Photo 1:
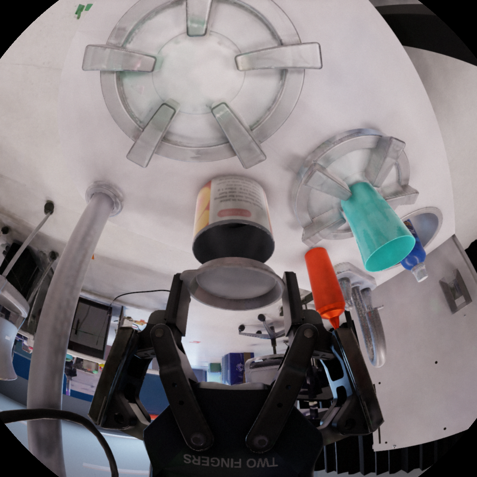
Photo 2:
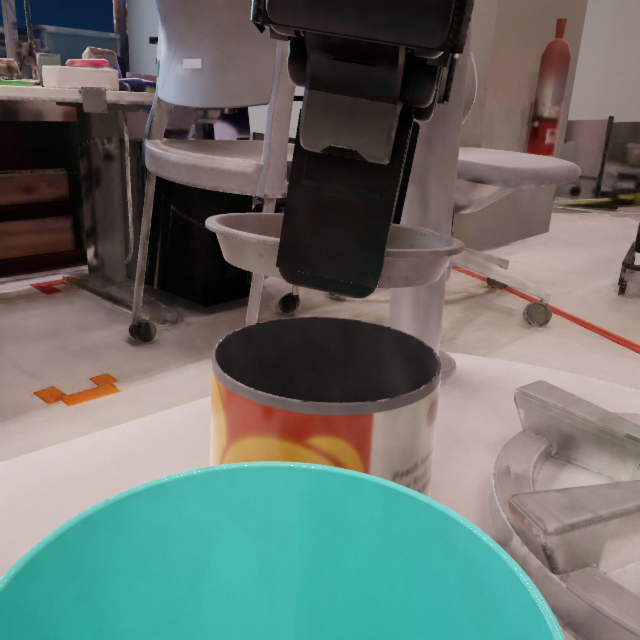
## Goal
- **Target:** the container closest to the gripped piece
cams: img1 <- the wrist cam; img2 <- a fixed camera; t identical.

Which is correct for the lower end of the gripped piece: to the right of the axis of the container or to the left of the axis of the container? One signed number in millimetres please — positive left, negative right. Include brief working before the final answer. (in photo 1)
Leading end at (235, 281), container at (233, 251)
Gap along the axis ≈ 25.2 mm
Pushed straight in, it lands at (234, 251)
Its miss has a component of 0.7 px right
Scale that way ≈ 1.33 px/mm
Offset = 0.7 / 1.33 = 0.5 mm
Answer: -0.5

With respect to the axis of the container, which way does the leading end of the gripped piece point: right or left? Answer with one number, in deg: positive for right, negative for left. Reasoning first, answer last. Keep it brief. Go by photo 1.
Leading end at (235, 281)
10 mm back along its center line: (235, 294)
If it were straight, that would be at (236, 294)
The difference has a component of 1.3 px left
At about 1.53 px/mm, that's 1.3 / 1.53 = 0.8 mm
Its back end leans asin(0.8 / 10) = 5° that way, so its leading end points right
Answer: 5

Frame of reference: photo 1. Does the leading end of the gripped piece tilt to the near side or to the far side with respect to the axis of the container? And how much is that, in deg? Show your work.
If it were straight, the gripped piece would be seen about 62° from end-on
It's seen about 60° from end-on
Its back end leans 62 - 60 = 2° to the near side, so its leading end points to the far side
Answer: 2 degrees to the far side
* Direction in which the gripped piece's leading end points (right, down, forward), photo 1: [0.04, -0.75, 0.66]
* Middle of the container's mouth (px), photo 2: (326, 353)
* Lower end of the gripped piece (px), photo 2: (331, 264)
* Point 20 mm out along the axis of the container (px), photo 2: (330, 283)
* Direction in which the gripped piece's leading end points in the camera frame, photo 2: [-0.09, 0.96, 0.25]
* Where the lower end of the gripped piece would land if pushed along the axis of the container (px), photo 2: (327, 354)

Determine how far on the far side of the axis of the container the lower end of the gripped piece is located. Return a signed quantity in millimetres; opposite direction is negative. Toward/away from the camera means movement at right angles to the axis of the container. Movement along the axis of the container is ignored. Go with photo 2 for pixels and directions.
-0.6
